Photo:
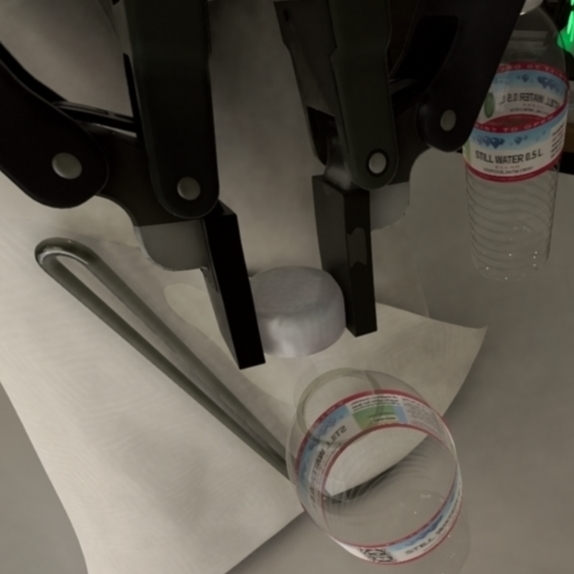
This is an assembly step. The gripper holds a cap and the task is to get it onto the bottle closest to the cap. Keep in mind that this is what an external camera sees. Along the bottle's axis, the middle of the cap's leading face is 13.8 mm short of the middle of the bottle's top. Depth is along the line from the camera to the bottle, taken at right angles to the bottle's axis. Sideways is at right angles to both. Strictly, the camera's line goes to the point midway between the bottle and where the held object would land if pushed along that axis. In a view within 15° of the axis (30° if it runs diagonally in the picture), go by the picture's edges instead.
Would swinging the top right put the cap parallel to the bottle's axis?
No

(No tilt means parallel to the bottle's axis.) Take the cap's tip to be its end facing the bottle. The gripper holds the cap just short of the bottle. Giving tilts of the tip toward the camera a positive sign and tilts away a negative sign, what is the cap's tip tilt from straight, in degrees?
+7°

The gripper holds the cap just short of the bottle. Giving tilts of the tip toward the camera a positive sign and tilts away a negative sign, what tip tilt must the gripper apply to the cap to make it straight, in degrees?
-7°

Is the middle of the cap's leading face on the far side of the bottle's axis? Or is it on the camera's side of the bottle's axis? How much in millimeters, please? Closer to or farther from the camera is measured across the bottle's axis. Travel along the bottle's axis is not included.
14.9 mm to the far side

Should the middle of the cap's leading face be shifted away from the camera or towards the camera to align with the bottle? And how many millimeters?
14.9 mm towards

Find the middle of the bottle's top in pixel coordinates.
[329, 388]

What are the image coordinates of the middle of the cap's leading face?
[295, 325]

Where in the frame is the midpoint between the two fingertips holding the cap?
[297, 333]

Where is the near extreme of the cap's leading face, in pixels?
[315, 354]

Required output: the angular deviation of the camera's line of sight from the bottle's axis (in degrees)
35

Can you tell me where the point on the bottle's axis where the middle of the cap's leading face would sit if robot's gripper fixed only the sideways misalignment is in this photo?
[314, 363]

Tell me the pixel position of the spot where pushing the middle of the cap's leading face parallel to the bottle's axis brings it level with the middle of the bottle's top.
[311, 353]

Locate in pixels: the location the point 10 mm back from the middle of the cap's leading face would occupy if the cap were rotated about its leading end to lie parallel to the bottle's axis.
[281, 302]

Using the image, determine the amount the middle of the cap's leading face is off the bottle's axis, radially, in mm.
14.9
